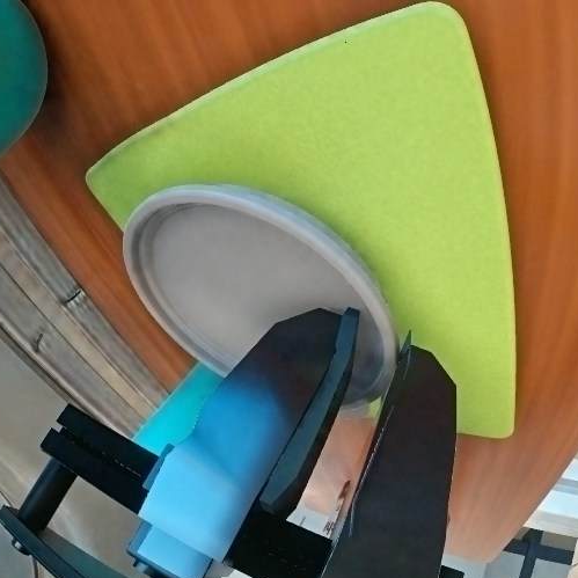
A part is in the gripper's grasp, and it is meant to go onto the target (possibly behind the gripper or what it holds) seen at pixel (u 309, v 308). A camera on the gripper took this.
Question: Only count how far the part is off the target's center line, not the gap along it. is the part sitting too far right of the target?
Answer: no
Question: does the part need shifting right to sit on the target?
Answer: yes
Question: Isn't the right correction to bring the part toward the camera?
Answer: No
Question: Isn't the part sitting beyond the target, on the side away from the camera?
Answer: No
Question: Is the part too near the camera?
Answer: Yes
